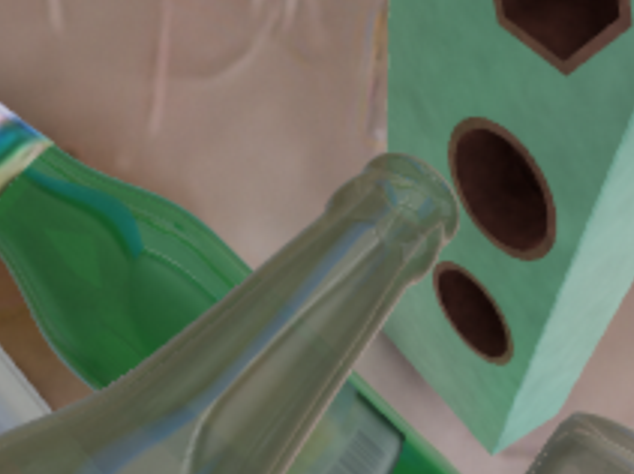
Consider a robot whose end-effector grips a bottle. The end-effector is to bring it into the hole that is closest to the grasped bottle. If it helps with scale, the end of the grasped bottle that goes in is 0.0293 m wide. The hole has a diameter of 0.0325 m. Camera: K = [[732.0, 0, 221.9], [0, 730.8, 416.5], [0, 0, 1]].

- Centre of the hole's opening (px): (498, 191)
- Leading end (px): (415, 194)
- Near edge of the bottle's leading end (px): (443, 171)
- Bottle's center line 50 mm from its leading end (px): (283, 341)
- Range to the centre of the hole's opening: 19.7 cm
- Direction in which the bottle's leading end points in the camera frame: [0.65, -0.73, 0.20]
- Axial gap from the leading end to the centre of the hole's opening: 1.77 cm
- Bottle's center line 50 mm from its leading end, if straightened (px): (240, 304)
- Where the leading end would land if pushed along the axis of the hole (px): (476, 156)

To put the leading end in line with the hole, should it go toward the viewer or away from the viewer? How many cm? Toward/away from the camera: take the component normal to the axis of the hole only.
Toward, 0.08 cm

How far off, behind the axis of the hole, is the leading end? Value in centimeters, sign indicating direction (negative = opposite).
0.08

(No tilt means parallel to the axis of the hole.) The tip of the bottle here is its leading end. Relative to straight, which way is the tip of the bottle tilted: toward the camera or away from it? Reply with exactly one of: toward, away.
away

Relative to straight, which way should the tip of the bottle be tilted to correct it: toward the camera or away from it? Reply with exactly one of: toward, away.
toward
